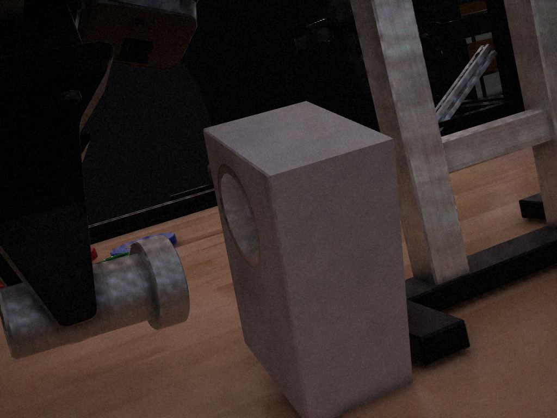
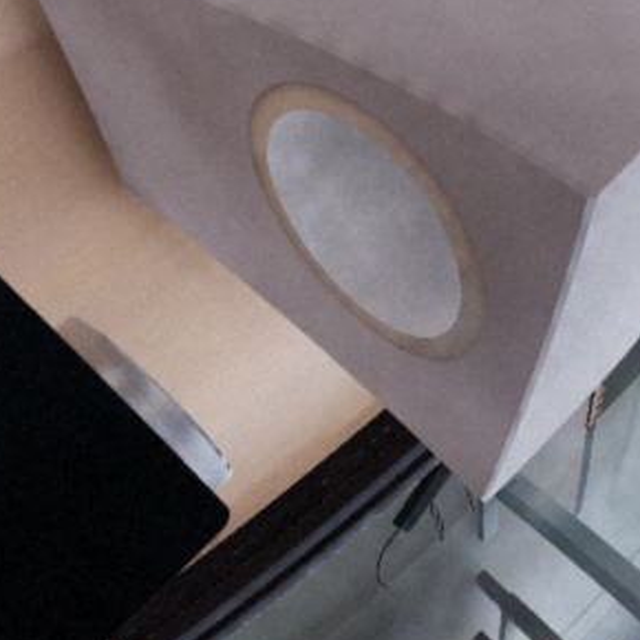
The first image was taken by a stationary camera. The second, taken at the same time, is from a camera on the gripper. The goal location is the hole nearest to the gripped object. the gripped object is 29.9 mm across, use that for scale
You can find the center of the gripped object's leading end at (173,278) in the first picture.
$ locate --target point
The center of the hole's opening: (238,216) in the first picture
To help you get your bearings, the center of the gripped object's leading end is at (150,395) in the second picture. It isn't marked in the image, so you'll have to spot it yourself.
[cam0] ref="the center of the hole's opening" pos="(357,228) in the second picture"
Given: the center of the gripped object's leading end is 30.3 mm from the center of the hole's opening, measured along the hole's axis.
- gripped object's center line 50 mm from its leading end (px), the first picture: (17,321)
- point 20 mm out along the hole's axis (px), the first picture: (185,232)
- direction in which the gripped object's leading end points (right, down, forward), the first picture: [0.88, -0.22, 0.43]
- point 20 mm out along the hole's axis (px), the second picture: (233,325)
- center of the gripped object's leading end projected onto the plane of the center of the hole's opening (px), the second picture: (319,263)
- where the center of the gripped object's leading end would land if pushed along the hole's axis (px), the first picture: (255,250)
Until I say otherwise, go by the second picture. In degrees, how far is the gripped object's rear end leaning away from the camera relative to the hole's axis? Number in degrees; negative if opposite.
0.4
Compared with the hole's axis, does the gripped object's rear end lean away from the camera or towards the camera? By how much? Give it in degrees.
away, 0.4°
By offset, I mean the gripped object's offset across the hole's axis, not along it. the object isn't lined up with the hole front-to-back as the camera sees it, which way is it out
back, away from the camera
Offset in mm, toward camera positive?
-15.8 mm
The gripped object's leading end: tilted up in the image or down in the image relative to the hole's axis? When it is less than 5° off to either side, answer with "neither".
up
